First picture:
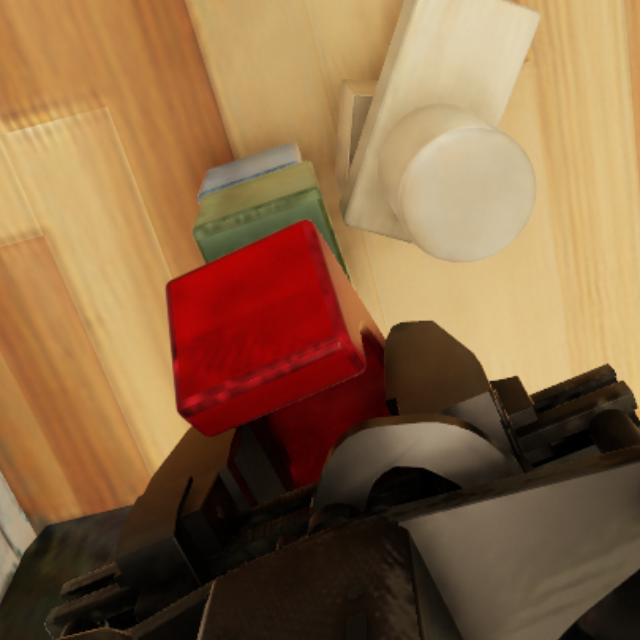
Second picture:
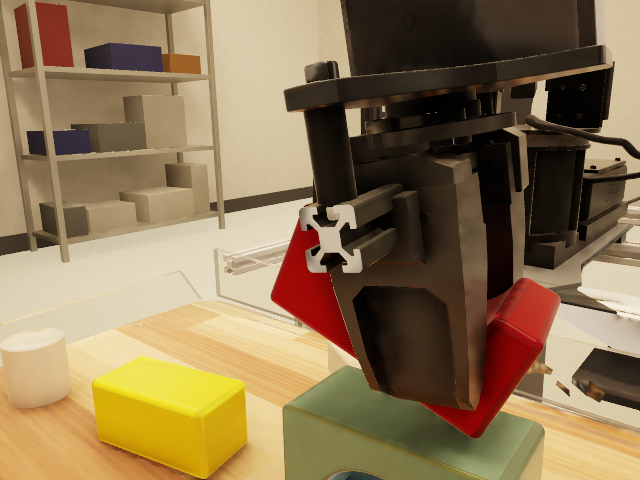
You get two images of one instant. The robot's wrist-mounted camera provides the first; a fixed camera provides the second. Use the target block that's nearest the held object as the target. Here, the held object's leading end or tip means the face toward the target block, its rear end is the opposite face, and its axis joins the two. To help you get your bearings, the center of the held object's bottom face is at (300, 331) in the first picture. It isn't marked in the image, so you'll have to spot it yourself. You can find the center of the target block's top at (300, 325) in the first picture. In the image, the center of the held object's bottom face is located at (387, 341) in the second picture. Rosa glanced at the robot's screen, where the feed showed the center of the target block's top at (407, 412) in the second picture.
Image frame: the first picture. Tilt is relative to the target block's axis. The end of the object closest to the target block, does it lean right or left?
It leans left.
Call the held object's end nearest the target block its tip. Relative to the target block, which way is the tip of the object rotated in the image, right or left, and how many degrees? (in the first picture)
Left, 7 degrees
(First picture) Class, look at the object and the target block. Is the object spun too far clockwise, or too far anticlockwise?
anticlockwise
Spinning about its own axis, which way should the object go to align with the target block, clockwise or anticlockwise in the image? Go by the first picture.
It should go clockwise.
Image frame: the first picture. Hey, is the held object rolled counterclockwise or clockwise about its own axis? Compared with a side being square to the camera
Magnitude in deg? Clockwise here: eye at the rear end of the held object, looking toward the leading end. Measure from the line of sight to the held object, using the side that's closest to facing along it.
counterclockwise, 15°
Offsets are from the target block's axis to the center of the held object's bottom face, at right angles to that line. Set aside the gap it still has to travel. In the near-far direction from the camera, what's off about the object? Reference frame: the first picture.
It's too near the camera.
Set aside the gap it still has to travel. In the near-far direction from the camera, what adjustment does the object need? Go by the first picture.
Move it farther from the camera.
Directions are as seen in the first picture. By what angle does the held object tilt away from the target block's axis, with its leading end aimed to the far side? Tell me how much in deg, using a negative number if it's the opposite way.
-25
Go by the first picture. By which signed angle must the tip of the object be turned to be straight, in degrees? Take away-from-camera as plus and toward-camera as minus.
+25°
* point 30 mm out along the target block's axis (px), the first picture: (307, 392)
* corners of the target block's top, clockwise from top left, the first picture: (189, 233), (318, 187), (397, 405), (284, 444)
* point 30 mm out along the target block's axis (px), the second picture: (408, 301)
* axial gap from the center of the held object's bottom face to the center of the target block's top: 17.2 mm
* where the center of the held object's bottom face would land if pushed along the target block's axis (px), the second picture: (387, 402)
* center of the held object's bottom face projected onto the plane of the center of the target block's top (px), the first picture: (297, 298)
